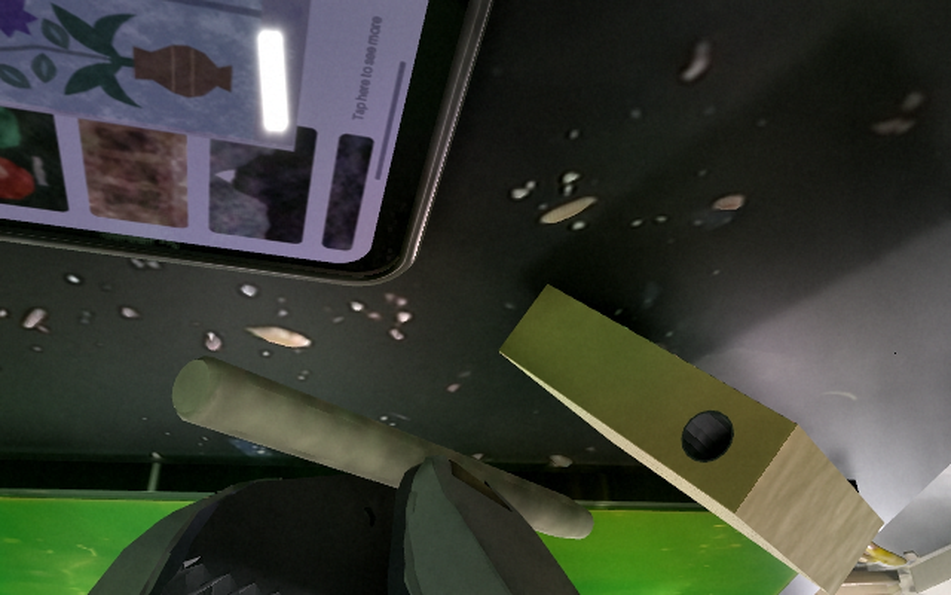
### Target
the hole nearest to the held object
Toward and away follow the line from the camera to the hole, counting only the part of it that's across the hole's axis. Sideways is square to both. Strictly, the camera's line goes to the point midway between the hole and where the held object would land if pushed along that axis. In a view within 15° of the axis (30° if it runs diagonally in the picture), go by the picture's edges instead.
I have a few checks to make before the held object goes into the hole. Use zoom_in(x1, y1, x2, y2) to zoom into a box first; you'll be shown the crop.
zoom_in(430, 275, 750, 595)
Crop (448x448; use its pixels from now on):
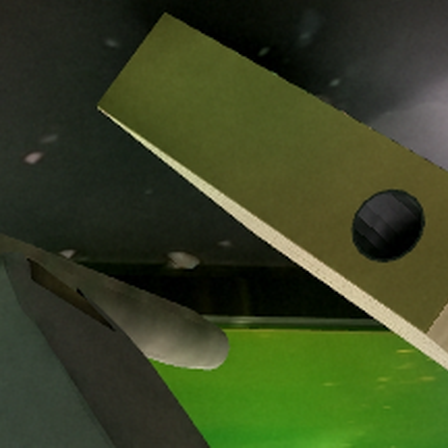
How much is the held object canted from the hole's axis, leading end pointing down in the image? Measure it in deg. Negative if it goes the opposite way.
-6
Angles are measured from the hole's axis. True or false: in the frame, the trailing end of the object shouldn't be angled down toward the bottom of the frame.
True
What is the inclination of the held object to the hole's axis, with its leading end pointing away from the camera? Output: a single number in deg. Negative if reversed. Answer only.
7
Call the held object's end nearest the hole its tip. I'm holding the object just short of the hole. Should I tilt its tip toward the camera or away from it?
Toward the camera.
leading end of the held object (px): (219, 350)
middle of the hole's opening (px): (387, 225)
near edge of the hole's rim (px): (414, 243)
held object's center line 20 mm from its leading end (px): (114, 314)
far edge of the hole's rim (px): (362, 207)
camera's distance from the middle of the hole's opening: 15.6 cm
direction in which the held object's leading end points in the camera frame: [0.57, 0.35, 0.75]
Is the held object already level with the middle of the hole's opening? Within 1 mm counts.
no
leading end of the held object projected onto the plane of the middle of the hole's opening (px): (290, 396)
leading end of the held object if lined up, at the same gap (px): (325, 167)
